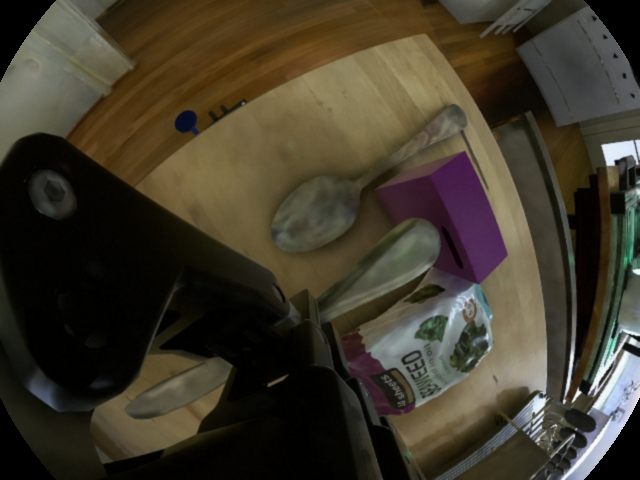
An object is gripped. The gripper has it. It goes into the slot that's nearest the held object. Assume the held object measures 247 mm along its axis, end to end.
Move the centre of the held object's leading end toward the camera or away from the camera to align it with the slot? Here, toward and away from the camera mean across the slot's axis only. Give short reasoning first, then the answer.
Leading end at [436, 230], slot at [452, 248]
Gap along the axis ≈ 6.4 mm
Pushed straight in, it lands at [446, 223]
Its miss has a component of 10.0 px toward the camera
Scale that way ≈ 0.91 px/mm
Offset = 10.0 / 0.91 = 11.0 mm
Answer: Away
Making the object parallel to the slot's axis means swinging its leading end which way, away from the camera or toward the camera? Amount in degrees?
Away, 4°
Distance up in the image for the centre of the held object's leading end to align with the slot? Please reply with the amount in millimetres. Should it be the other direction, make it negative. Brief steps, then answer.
Leading end at [436, 230], slot at [452, 248]
Gap along the axis ≈ 6.4 mm
Pushed straight in, it lands at [446, 223]
Its miss has a component of 23.7 px up in the image
Scale that way ≈ 2.0 px/mm
Offset = 23.7 / 2.0 = 11.8 mm
Answer: -11.8
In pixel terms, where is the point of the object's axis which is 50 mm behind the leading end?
[350, 293]
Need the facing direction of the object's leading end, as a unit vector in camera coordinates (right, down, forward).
[0.82, -0.57, -0.03]
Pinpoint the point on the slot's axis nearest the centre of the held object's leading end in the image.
[444, 255]
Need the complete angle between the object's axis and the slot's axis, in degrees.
4°
